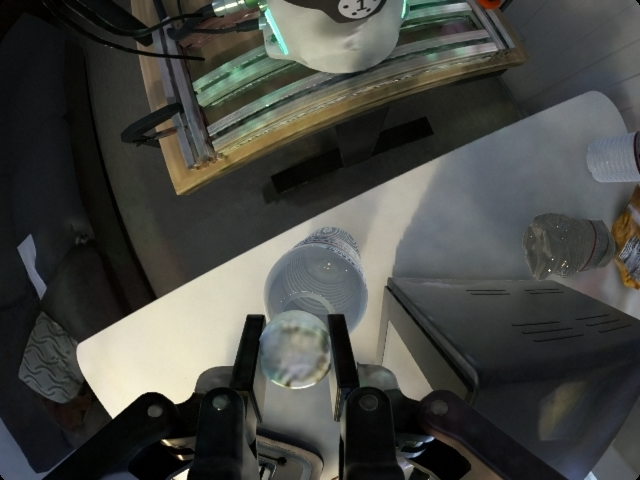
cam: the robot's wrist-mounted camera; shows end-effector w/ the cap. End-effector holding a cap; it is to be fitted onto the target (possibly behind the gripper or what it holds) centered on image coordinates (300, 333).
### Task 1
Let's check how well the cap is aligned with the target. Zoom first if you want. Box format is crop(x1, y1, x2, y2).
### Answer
crop(220, 270, 350, 400)
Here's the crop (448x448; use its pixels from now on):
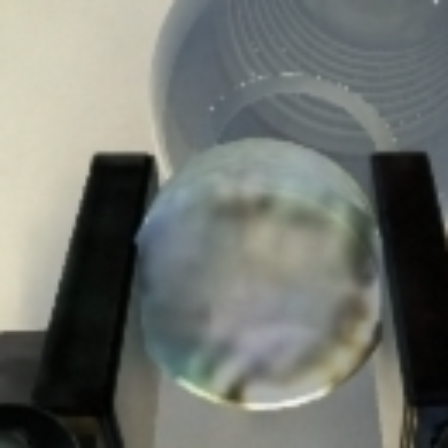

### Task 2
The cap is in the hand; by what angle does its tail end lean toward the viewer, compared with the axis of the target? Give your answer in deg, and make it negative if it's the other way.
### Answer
11

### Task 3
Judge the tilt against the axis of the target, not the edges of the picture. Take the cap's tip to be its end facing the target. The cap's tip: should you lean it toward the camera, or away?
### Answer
toward

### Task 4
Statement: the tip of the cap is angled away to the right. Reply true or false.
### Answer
false

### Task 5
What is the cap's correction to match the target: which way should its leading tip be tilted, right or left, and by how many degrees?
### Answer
Right, 7 degrees

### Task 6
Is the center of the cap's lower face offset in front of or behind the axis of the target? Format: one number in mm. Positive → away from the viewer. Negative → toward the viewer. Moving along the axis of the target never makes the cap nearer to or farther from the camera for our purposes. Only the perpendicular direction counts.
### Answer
-2.3

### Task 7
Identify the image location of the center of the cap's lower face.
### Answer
[261, 252]

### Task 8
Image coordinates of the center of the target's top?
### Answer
[278, 217]

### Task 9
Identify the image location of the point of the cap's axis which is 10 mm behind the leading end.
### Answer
[259, 285]

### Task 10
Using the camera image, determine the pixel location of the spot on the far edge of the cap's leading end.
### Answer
[224, 351]

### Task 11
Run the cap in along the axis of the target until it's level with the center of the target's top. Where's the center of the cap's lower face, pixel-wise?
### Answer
[281, 202]

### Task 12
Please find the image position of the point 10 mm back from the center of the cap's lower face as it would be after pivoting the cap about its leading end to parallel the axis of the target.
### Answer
[243, 297]
